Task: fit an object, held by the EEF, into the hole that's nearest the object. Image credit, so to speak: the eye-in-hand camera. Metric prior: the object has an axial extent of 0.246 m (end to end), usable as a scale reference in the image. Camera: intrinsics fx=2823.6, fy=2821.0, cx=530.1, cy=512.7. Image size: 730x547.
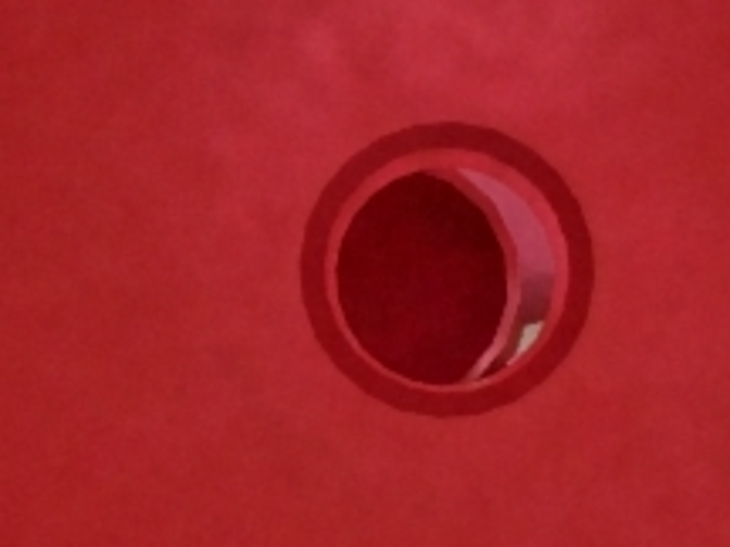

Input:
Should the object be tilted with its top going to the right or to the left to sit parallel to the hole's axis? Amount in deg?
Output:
1° right
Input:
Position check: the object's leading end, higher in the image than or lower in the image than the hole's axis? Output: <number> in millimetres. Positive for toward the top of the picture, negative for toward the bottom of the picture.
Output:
0
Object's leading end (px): [445, 276]
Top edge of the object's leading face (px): [444, 166]
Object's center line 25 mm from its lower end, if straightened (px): [453, 271]
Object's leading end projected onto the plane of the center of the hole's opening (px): [444, 277]
